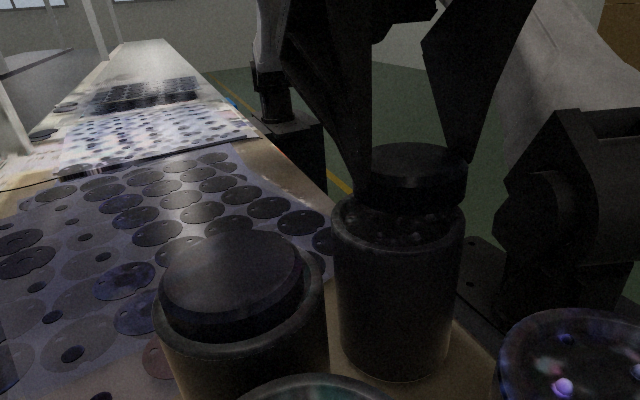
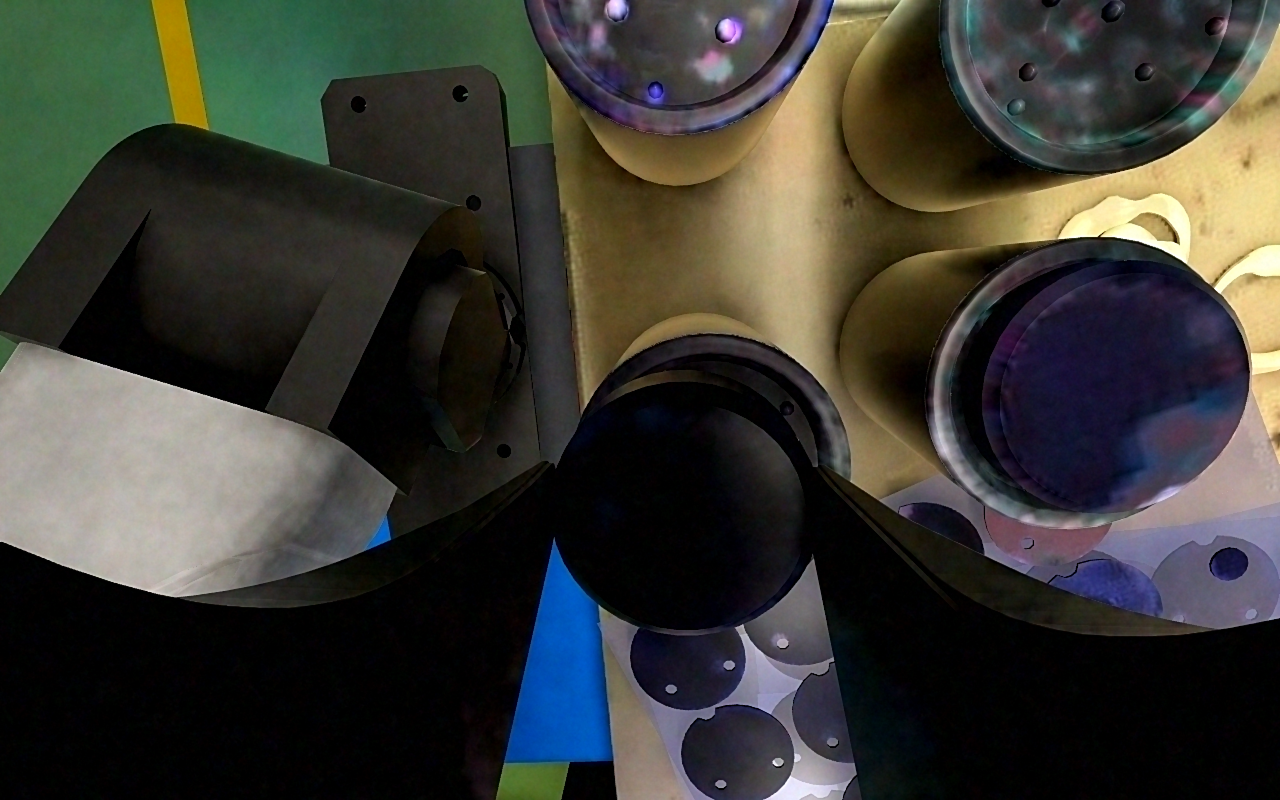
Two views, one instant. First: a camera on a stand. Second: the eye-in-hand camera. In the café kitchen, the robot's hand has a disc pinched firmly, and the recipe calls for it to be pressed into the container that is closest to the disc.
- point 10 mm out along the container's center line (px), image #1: (396, 196)
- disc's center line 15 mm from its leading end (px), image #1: (408, 162)
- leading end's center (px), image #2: (683, 491)
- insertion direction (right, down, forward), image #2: [0.06, -0.19, 0.98]
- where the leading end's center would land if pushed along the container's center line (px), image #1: (406, 210)
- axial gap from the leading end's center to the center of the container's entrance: 0.013 m
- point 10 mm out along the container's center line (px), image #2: (710, 487)
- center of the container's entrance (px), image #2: (709, 474)
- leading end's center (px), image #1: (407, 188)
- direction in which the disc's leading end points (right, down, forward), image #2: [0.07, -0.22, 0.97]
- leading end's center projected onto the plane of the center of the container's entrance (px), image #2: (683, 474)
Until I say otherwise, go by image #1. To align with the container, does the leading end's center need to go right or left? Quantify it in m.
left, 0.006 m
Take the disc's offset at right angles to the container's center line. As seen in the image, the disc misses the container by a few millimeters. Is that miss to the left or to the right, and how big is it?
To the right, 6 mm
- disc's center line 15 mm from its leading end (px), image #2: (683, 515)
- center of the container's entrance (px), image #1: (395, 212)
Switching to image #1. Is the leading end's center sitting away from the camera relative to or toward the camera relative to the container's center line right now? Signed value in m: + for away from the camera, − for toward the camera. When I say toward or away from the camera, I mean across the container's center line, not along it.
0.003
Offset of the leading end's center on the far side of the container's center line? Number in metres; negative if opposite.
0.003
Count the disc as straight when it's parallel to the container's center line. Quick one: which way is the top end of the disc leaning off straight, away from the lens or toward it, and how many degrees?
Away from the lens, 2°
